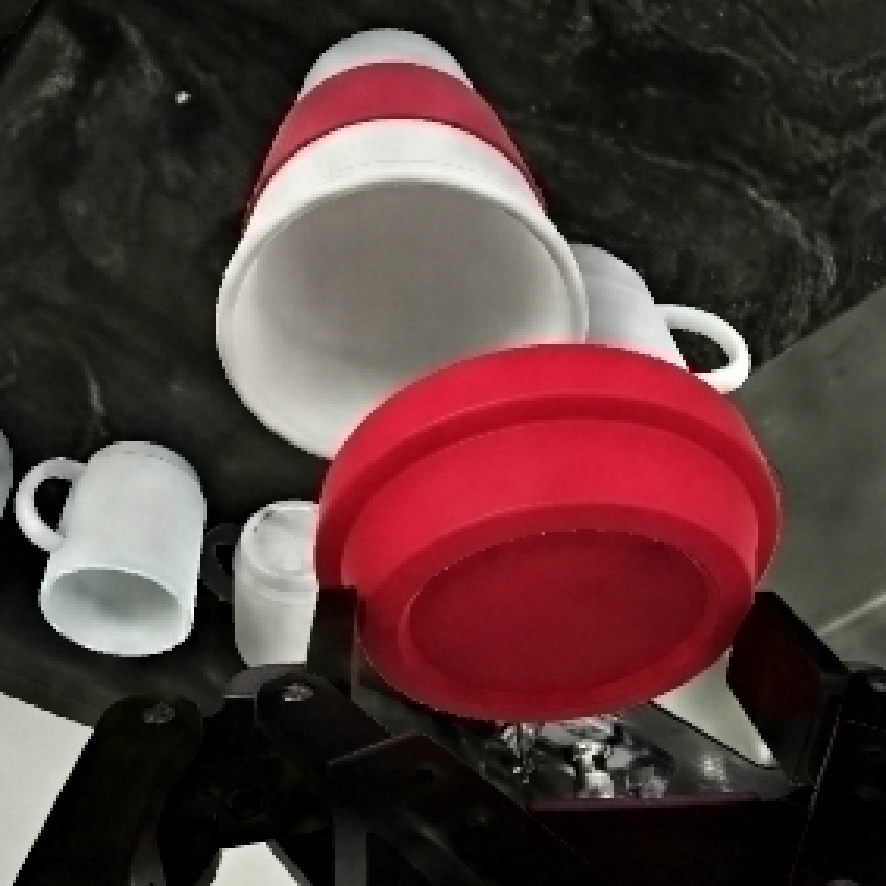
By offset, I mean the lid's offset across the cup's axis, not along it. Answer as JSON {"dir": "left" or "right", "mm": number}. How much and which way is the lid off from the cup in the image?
{"dir": "right", "mm": 25.7}
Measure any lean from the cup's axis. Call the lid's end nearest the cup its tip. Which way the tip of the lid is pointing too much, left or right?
It points too much to the right.
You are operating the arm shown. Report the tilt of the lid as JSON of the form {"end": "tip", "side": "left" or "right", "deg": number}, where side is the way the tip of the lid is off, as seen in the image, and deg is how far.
{"end": "tip", "side": "right", "deg": 2}
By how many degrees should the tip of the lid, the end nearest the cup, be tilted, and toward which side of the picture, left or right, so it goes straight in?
2° to the left
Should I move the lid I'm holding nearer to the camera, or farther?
I should move it nearer.
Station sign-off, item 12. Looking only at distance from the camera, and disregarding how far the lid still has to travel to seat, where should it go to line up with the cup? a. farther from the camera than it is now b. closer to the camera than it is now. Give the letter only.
b
